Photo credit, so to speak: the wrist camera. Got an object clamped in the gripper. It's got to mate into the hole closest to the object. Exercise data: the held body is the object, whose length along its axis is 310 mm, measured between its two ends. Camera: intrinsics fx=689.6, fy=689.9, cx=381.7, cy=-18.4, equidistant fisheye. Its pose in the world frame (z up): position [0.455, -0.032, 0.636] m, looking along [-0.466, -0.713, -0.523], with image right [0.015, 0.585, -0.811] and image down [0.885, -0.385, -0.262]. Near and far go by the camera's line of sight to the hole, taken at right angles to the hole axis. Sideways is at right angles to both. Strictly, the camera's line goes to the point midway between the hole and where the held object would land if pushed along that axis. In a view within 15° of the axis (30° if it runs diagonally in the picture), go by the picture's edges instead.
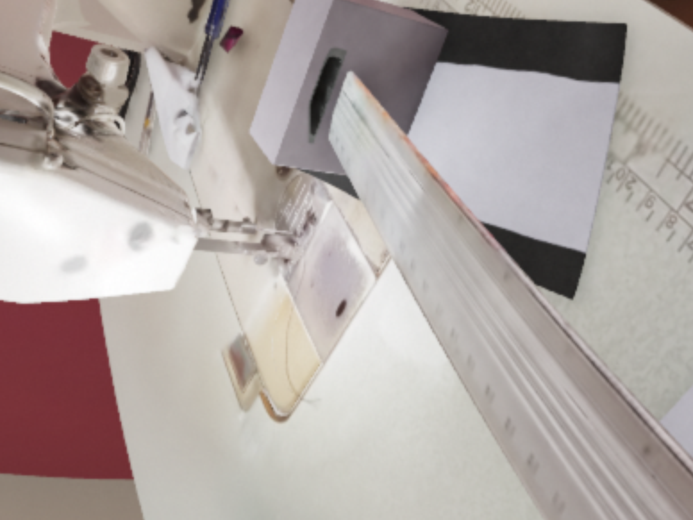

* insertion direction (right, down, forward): [-0.47, -0.24, 0.85]

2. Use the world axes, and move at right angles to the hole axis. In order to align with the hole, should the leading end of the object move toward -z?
no
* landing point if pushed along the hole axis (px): [333, 99]
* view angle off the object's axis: 21°

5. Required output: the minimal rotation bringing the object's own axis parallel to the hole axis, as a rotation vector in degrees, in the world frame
[-12, 9, -2]
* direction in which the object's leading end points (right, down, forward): [-0.25, -0.14, 0.96]
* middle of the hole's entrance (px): [321, 96]
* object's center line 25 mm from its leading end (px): [352, 125]
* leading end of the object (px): [338, 104]
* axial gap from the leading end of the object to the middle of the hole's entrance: 5 mm

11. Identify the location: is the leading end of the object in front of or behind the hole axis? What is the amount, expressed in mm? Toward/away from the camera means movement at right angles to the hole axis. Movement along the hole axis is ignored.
6 mm behind

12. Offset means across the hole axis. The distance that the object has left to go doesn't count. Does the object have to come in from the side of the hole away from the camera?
Yes

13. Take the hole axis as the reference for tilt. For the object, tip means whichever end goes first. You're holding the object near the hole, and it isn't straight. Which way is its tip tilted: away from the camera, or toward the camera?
away

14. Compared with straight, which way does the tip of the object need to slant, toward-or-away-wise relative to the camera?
Toward the camera
